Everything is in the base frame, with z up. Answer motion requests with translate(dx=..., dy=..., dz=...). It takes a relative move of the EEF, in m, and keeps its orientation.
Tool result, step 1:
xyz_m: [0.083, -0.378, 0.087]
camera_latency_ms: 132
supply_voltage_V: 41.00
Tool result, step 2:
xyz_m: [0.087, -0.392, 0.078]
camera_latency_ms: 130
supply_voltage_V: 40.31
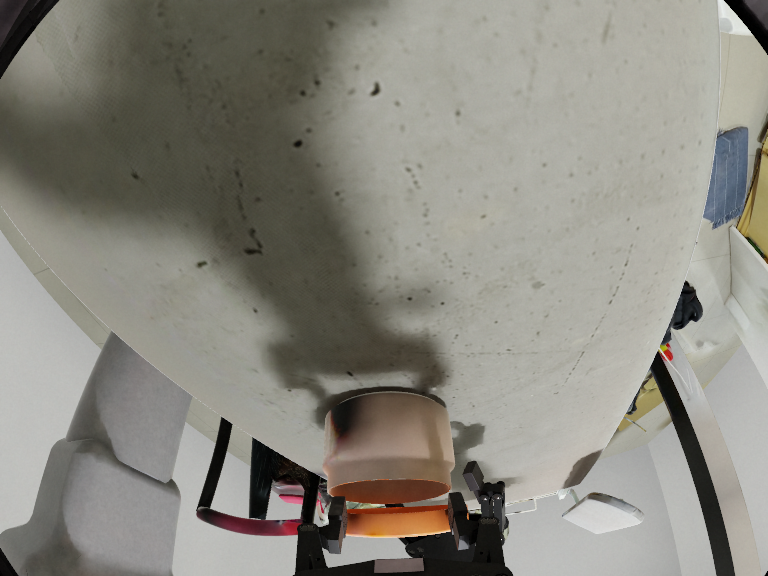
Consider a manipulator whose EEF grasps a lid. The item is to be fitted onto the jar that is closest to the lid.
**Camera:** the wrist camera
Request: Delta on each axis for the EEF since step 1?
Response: [0.004, -0.014, -0.009]
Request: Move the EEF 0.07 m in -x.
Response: translate(dx=-0.070, dy=0.000, dz=0.000)
